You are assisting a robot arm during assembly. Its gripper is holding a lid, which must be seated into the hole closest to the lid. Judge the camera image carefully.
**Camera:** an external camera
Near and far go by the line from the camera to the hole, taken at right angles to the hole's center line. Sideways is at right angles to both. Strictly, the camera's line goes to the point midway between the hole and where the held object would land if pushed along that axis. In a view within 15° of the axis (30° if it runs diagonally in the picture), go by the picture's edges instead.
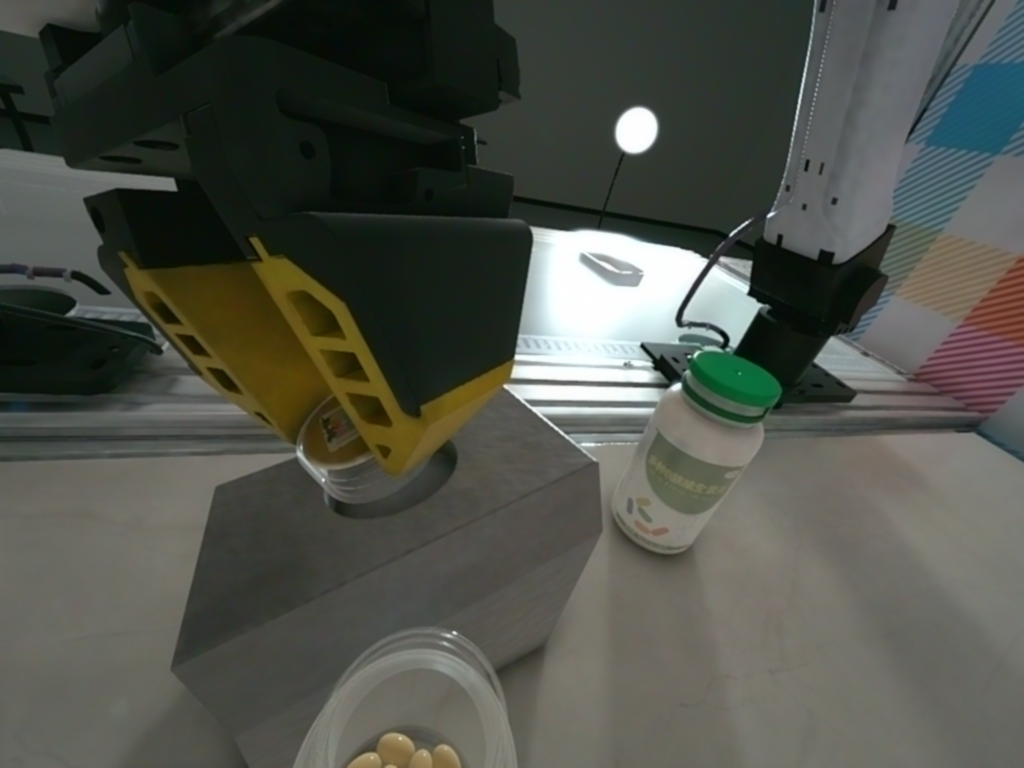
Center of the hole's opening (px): (392, 468)
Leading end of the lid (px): (381, 448)
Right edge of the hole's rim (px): (454, 444)
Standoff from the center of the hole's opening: 7.4 mm
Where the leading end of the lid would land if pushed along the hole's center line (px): (387, 466)

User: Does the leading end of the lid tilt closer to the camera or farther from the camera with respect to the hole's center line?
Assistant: Farther

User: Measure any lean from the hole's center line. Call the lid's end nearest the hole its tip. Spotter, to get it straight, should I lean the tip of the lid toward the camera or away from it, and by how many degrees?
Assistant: Toward the camera, 10.2°

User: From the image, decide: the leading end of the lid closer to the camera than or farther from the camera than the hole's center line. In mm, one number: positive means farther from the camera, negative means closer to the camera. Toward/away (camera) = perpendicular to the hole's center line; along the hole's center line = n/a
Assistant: +2.1

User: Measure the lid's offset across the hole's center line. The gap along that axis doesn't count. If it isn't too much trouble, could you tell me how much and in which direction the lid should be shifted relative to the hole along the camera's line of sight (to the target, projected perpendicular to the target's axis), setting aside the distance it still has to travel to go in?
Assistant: 2.1 mm toward the camera

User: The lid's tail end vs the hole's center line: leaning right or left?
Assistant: Left

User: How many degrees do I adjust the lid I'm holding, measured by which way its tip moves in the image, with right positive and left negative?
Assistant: -12.4°

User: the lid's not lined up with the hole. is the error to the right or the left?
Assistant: to the left
